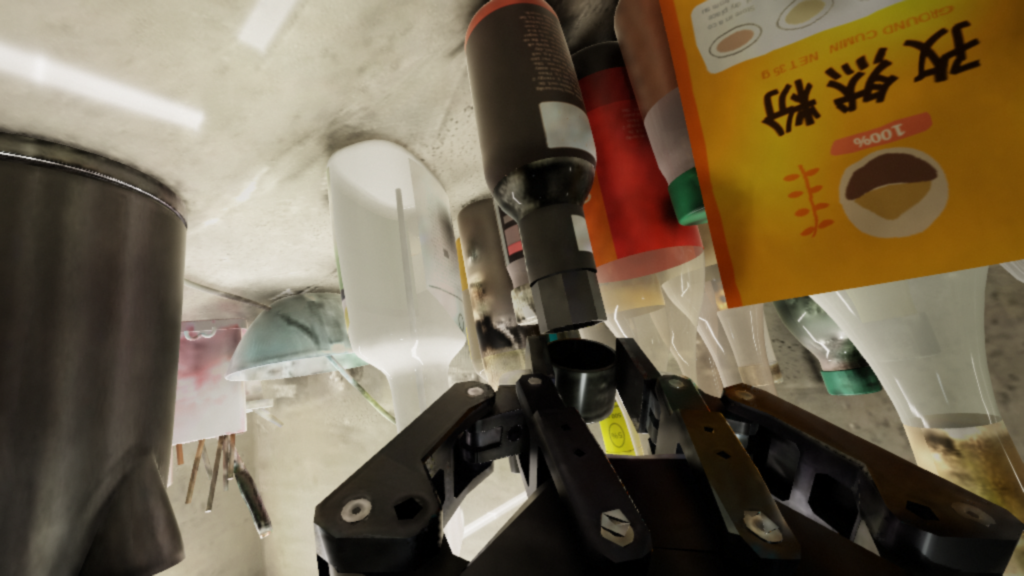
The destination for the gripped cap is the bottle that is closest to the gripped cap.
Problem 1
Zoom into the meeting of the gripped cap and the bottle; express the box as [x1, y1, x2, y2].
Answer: [520, 310, 650, 440]
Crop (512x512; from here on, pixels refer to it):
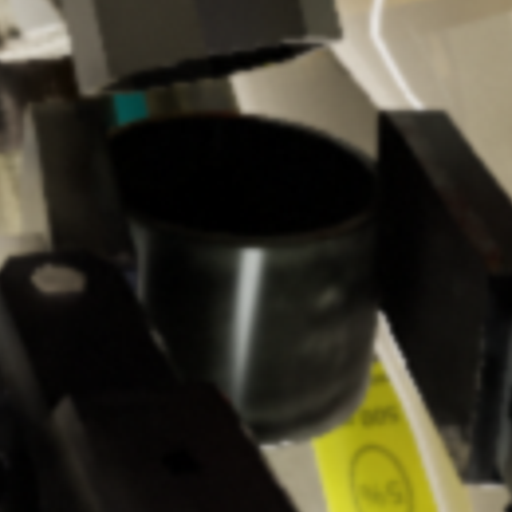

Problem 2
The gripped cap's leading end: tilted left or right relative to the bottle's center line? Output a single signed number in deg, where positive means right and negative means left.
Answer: 14.8

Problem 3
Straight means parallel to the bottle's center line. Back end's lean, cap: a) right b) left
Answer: b

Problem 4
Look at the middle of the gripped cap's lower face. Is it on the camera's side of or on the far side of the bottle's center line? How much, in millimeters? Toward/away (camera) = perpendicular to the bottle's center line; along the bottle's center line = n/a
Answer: Unclear from this view: somewhere between 8.0 mm to the camera's side and 10.0 mm to the far side. I'd look again from closer, or from another side.

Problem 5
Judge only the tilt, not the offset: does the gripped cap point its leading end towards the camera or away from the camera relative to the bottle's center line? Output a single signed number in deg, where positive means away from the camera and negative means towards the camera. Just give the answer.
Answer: -27.6

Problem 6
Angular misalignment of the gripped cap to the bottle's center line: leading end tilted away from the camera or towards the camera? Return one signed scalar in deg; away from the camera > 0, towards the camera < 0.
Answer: -27.6

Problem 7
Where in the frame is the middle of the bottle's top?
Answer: (210, 68)

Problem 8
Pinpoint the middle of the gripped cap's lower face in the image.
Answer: (233, 169)

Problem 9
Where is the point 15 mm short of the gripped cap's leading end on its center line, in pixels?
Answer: (225, 294)

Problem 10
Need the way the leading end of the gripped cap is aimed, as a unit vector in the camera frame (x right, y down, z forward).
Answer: [0.01, -0.96, -0.28]

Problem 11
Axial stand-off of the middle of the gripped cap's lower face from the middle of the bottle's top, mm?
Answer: 10.9 mm

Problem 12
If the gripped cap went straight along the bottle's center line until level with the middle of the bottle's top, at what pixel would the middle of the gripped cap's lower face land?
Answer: (210, 70)

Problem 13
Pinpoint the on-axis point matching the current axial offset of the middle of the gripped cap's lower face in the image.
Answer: (233, 168)
